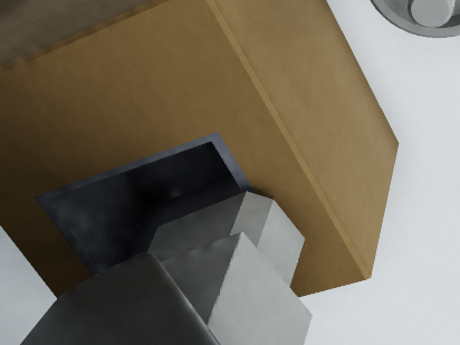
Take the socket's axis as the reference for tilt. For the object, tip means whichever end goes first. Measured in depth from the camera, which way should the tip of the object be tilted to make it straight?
Away from the camera
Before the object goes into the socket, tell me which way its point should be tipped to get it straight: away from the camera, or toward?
Away
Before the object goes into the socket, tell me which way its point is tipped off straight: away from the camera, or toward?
Toward
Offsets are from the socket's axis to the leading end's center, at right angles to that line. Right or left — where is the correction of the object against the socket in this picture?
Left
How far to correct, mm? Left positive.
7 mm
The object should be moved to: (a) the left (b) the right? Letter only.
a
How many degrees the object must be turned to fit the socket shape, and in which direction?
7° clockwise
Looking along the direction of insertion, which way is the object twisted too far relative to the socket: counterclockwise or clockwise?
counterclockwise
